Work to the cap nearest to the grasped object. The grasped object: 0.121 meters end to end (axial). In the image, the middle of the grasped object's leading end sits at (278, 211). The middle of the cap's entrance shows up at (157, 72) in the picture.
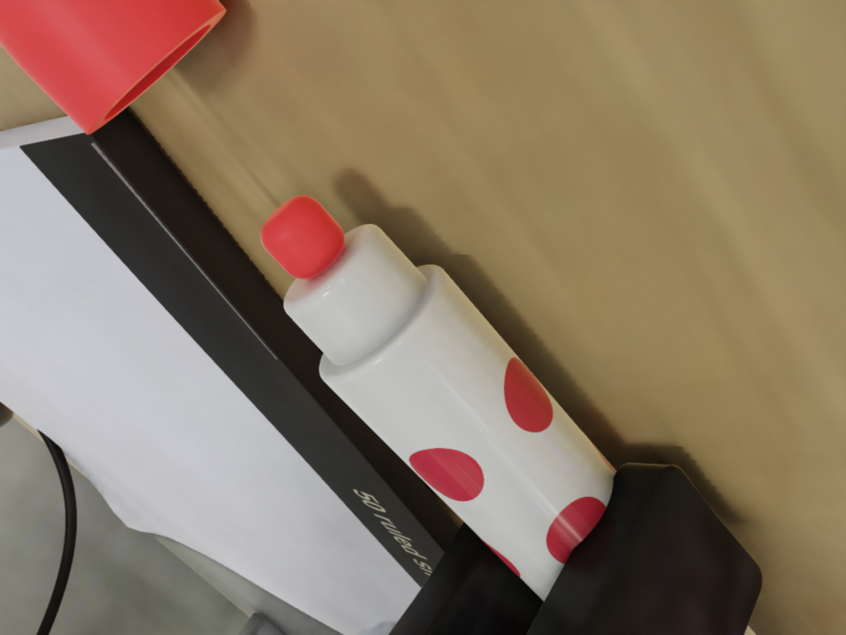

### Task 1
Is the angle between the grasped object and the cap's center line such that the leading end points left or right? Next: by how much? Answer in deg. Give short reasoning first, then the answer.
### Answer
Leading end at (278, 211)
50 mm back along its center line: (567, 523)
If it were straight, that would be at (568, 523)
The difference has a component of 0.9 px left
At about 8.41 px/mm, that's 0.9 / 8.41 = 0.1 mm
Its rear end leans asin(0.1 / 50) = 0° that way
So: 0 degrees
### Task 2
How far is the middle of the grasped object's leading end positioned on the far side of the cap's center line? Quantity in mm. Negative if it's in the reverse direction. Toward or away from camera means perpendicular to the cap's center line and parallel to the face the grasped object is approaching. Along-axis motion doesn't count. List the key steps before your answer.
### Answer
Leading end at (278, 211), cap at (157, 72)
Gap along the axis ≈ 16.5 mm
Pushed straight in, it lands at (151, 74)
Its miss has a component of 2.5 px towards the camera
Scale that way ≈ 0.81 px/mm
Offset = 2.5 / 0.81 = 3.1 mm
So: -3.1
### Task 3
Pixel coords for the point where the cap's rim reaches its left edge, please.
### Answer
(103, 121)
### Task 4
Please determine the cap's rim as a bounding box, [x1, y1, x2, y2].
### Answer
[103, 24, 210, 120]
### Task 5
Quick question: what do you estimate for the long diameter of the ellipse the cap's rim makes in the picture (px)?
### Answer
143 px
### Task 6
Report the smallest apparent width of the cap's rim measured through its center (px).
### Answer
10 px
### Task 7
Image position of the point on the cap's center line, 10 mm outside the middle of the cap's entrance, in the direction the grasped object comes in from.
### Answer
(233, 154)
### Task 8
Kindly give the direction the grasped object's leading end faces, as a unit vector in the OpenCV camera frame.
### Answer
[-0.62, -0.70, -0.35]
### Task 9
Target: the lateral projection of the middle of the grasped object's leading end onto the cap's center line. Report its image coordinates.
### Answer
(279, 204)
